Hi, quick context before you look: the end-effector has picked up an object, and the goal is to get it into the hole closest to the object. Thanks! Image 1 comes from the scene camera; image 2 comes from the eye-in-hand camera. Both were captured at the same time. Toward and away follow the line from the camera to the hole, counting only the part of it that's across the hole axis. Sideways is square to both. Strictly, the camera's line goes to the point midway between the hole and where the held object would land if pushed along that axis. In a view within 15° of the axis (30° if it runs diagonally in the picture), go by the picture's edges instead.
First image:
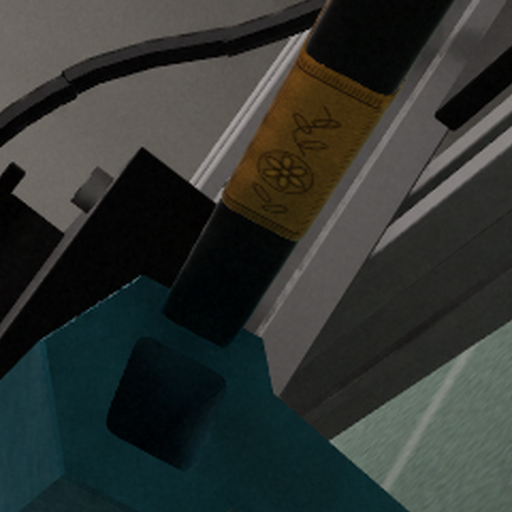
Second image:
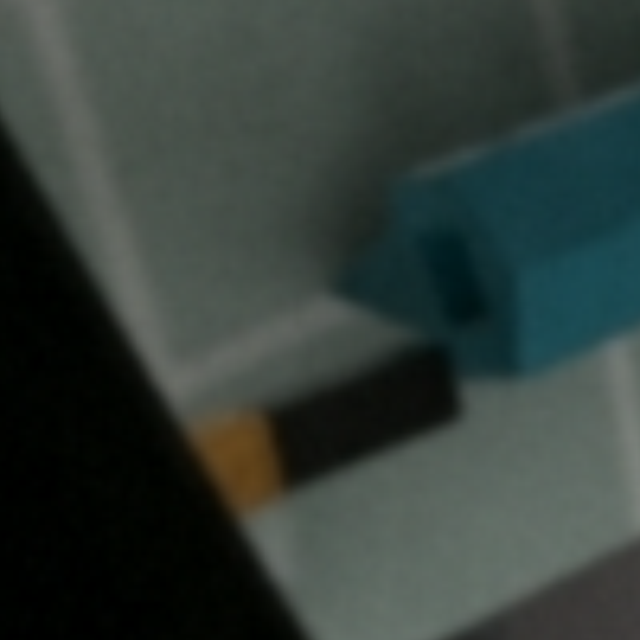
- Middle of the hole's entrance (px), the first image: [166, 403]
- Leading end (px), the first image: [210, 300]
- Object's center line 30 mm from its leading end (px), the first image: [337, 87]
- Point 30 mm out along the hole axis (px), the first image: [380, 229]
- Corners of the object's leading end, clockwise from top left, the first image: [194, 245], [265, 283], [226, 356], [154, 317]
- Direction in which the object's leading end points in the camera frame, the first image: [-0.07, 0.42, 0.90]
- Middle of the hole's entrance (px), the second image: [454, 280]
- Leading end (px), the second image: [440, 378]
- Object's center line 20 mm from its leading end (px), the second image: [228, 463]
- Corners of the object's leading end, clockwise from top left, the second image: [408, 337], [454, 338], [472, 420], [426, 416]
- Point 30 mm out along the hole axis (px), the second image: [107, 427]
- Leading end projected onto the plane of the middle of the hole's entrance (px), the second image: [487, 357]
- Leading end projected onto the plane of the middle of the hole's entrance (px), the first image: [183, 323]

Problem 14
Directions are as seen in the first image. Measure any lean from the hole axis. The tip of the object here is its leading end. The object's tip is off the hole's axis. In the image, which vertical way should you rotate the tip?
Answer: Up

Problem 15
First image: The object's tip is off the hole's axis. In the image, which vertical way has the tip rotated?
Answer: Down

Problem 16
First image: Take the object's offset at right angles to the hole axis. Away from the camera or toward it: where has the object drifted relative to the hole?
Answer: Away from it

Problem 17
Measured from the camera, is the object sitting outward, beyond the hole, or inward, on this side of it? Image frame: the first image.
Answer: Outward

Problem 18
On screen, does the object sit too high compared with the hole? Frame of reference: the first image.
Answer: Yes

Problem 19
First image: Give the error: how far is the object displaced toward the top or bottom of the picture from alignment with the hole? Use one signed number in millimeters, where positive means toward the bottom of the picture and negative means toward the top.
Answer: -3 mm

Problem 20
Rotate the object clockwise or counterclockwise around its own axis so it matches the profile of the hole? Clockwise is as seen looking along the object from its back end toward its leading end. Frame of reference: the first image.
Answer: Counterclockwise

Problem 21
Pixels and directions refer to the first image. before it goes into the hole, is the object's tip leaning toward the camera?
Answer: no

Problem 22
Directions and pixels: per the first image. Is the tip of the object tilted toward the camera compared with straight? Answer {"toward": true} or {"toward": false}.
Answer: {"toward": false}
